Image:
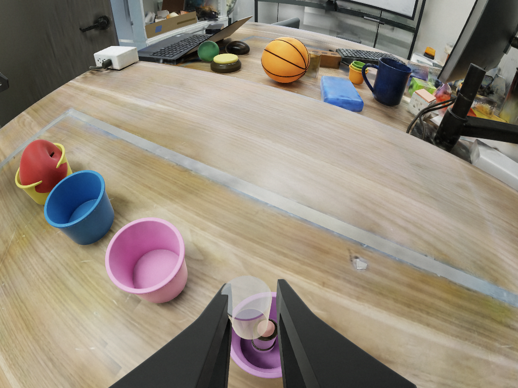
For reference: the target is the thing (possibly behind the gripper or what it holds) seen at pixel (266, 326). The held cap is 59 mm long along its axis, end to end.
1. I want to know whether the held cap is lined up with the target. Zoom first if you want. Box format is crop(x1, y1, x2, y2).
crop(220, 280, 320, 380)
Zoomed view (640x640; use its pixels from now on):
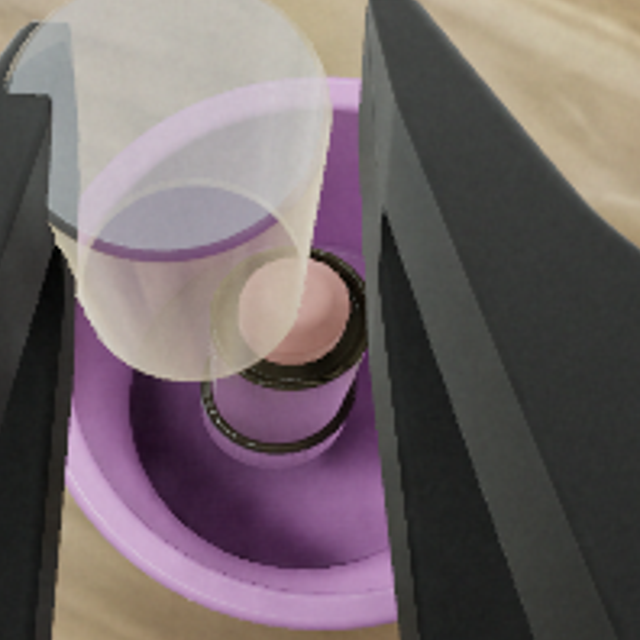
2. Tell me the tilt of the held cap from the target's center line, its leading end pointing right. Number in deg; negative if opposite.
1
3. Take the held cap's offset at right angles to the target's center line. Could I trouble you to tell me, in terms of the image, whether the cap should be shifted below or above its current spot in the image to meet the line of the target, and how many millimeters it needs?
Below, 1.1 mm
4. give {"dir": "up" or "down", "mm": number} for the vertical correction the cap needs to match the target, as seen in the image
{"dir": "down", "mm": 1.1}
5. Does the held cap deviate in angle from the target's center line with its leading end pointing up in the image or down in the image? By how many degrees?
Up, 2°
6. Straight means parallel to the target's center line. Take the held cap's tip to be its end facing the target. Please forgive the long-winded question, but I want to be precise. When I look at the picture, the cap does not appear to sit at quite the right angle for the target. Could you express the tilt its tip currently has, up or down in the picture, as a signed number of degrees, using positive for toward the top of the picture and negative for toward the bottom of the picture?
+2°
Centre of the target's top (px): [296, 296]
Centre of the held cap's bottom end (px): [192, 282]
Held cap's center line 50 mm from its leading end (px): [181, 144]
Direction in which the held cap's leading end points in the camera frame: [-0.02, 0.63, 0.78]
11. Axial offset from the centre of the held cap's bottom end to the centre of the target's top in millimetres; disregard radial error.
Hard to tell when looking along the axis: probably 0 to 6 mm. A side view would help.
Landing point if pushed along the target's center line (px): [192, 284]
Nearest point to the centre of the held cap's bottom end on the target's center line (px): [297, 293]
